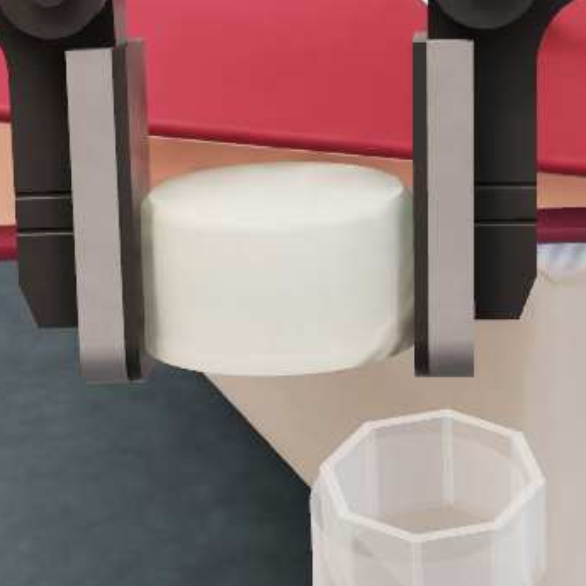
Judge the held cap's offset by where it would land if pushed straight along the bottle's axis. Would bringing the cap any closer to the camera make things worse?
No
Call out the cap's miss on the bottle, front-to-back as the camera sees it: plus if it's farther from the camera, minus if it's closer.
+3.9 mm
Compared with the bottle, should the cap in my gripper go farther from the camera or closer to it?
It should go closer to the camera.
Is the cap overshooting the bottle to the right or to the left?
left
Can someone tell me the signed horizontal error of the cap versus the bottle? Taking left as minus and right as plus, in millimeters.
-16.4 mm
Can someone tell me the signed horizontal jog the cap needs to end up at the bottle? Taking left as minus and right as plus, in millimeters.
+16.4 mm
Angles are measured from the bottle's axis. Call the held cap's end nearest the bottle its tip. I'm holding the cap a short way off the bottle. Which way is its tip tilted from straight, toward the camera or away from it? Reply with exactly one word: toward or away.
toward
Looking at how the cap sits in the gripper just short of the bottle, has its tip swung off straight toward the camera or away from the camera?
Its tip has swung 18° toward the camera.
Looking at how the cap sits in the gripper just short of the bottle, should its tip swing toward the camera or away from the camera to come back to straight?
Its tip should swing 18° away from the camera.
